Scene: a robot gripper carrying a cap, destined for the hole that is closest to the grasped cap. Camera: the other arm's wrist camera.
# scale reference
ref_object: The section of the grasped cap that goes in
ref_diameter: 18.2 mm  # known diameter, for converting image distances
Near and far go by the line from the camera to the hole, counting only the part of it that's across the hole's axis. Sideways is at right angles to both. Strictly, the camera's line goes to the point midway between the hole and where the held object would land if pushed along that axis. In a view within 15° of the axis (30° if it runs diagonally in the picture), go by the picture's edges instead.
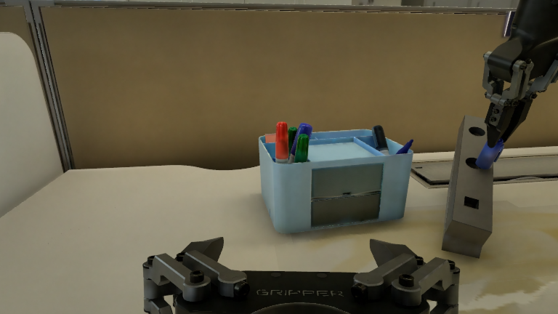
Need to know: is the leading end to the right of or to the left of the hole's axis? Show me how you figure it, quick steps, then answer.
Leading end at (483, 164), hole at (474, 163)
Gap along the axis ≈ 2.5 mm
Pushed straight in, it lands at (482, 166)
Its miss has a component of 8.4 px right
Scale that way ≈ 0.88 px/mm
Offset = 8.4 / 0.88 = 9.5 mm
Answer: right
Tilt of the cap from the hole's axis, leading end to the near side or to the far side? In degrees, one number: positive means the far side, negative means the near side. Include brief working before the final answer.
If it were straight, the cap would be seen about 51° from end-on
It's seen about 52° from end-on
Its back end leans 52 - 51 = 1° to the far side, so its leading end points to the near side
Answer: -1
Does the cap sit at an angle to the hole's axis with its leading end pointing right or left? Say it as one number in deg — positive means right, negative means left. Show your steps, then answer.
Leading end at (483, 164)
20 mm back along its center line: (489, 153)
If it were straight, that would be at (489, 153)
The difference has a component of 0.0 px right
At about 0.92 px/mm, that's 0.0 / 0.92 = 0.0 mm
Its back end leans asin(0.0 / 20) = 0° that way
Answer: 0
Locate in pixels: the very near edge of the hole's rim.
(471, 167)
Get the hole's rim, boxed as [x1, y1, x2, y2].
[465, 157, 483, 169]
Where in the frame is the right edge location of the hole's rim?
(483, 166)
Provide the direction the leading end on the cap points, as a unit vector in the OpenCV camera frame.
[0.05, 0.73, 0.68]
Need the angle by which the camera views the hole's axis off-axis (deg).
51°
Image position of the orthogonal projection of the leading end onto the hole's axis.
(475, 161)
